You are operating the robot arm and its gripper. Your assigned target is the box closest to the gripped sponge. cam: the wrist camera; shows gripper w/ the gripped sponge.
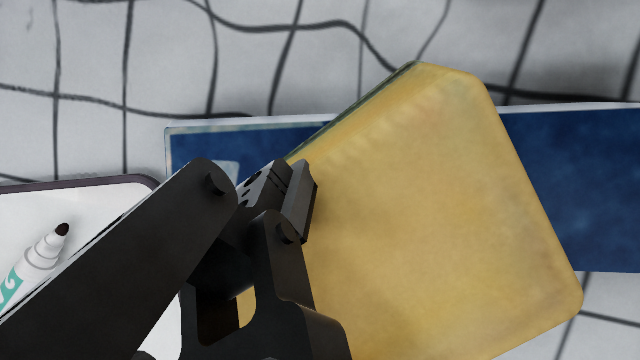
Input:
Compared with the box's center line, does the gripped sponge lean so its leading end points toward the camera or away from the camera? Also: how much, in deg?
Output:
Toward, 6°
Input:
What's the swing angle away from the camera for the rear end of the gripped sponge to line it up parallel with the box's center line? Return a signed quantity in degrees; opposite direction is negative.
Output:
-6
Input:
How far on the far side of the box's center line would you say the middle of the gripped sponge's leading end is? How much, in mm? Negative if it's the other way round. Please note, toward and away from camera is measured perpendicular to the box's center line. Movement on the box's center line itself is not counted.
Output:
15.5
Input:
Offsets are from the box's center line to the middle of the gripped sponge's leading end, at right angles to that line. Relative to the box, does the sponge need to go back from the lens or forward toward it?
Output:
Forward toward the lens, 15.5 mm.
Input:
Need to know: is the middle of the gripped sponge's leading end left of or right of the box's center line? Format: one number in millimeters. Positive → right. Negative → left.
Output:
-13.8
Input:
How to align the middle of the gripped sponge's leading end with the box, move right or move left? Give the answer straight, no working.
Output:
Right
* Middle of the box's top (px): (402, 193)
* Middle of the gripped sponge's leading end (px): (353, 233)
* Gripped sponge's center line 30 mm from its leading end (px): (339, 277)
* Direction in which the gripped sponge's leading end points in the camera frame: [0.20, -0.32, 0.93]
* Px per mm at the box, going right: 2.8
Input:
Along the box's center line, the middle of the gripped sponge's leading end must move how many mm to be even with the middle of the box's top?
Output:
Hard to tell from nearly end-on: roughly 0 to 11 mm. A side view would settle it.
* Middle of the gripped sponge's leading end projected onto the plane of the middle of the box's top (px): (356, 225)
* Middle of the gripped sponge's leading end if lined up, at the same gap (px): (402, 200)
